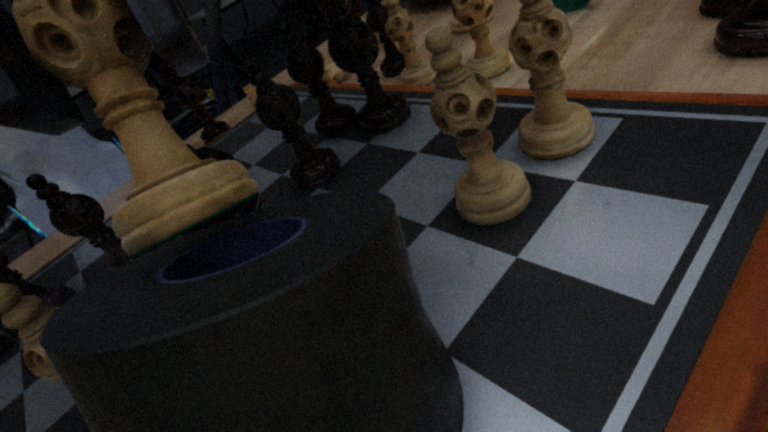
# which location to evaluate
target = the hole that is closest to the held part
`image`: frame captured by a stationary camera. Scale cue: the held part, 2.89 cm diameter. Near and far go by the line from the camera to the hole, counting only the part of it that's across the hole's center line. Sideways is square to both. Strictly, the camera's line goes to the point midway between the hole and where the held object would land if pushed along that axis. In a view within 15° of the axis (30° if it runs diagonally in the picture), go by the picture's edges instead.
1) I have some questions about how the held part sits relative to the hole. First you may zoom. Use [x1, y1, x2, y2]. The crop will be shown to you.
[0, 0, 410, 410]
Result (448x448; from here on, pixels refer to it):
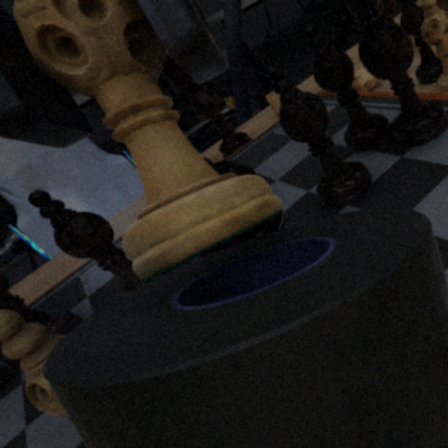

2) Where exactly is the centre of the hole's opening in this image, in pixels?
(257, 268)

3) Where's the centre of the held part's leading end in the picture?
(218, 245)

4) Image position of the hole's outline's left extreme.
(177, 299)

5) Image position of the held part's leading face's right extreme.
(285, 211)

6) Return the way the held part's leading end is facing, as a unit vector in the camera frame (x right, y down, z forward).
[0.44, 0.88, 0.19]

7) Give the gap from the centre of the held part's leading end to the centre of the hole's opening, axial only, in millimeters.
7.0 mm

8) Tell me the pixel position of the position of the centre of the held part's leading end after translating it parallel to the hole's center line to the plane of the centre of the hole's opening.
(232, 277)

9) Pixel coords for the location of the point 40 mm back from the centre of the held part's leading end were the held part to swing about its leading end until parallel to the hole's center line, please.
(128, 31)

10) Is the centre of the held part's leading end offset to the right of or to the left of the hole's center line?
Left

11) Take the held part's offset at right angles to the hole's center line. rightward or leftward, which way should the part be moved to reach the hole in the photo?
rightward

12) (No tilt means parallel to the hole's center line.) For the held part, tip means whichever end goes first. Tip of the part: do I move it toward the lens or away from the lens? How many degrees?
Away from the lens, 9°

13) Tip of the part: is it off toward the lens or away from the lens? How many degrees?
Toward the lens, 9°

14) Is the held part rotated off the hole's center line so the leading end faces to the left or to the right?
Right

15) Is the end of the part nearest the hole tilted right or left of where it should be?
right
